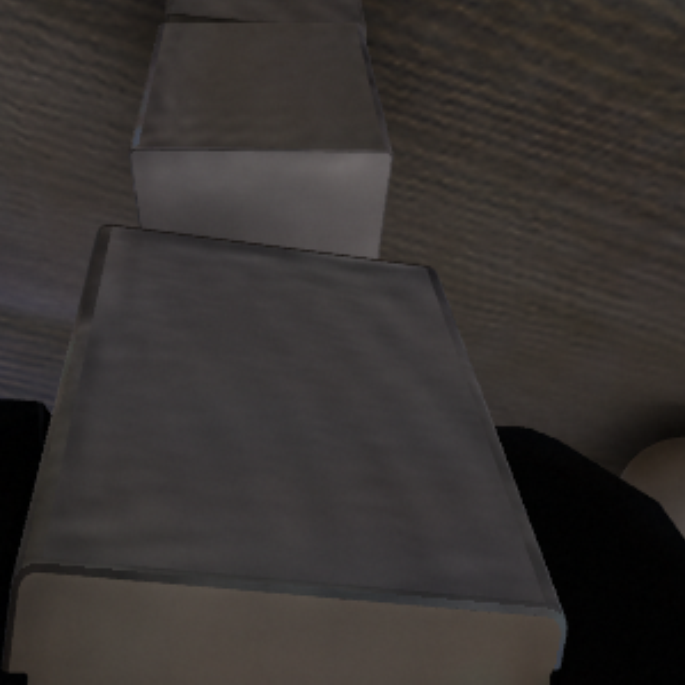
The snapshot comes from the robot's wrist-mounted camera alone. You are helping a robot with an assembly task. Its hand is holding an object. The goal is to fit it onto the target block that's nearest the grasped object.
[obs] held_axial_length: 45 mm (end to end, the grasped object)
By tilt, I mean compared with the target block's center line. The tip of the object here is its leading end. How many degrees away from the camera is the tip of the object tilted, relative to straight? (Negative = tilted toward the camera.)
11°

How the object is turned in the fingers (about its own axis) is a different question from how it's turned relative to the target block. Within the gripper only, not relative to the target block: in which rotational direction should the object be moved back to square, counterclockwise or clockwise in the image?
Counterclockwise

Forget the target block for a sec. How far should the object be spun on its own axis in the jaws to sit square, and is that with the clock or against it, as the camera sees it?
4 degrees against the clock

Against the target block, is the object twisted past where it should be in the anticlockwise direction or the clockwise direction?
clockwise

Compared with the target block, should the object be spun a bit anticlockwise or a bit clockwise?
anticlockwise

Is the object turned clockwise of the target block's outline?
Yes.

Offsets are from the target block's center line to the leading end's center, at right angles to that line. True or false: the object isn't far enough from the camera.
True

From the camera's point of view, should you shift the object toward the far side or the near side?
The far side
